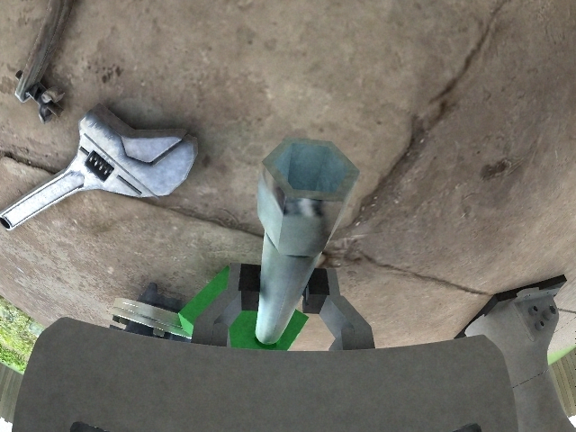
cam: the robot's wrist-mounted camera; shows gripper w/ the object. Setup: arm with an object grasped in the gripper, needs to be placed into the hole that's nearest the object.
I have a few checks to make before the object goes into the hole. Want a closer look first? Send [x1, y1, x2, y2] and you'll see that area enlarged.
[220, 250, 320, 350]
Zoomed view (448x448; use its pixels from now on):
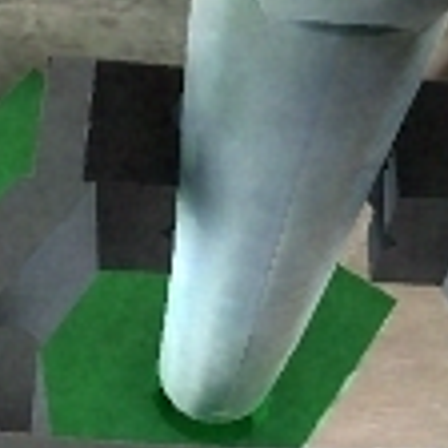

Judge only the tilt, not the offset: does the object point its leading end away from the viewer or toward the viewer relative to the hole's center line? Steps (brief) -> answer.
Leading end at (216, 367)
50 mm back along its center line: (235, 296)
If it were straight, that would be at (257, 241)
The difference has a component of 55.5 px toward the viewer
At about 5.67 px/mm, that's 55.5 / 5.67 = 9.8 mm
Its tail end leans asin(9.8 / 50) = 11° that way, so its leading end points away from the viewer
Answer: away

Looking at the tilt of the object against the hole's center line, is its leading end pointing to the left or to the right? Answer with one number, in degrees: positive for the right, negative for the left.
1

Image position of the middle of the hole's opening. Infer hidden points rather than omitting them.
(211, 388)

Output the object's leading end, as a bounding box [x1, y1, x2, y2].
[158, 313, 273, 423]

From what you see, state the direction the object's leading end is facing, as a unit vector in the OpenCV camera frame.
[-0.12, 0.59, 0.80]

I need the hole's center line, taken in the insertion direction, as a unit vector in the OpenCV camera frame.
[-0.18, 0.73, 0.66]

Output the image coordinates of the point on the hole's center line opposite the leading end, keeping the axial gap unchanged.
(215, 376)

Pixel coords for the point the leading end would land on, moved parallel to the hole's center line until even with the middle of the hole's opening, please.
(212, 379)
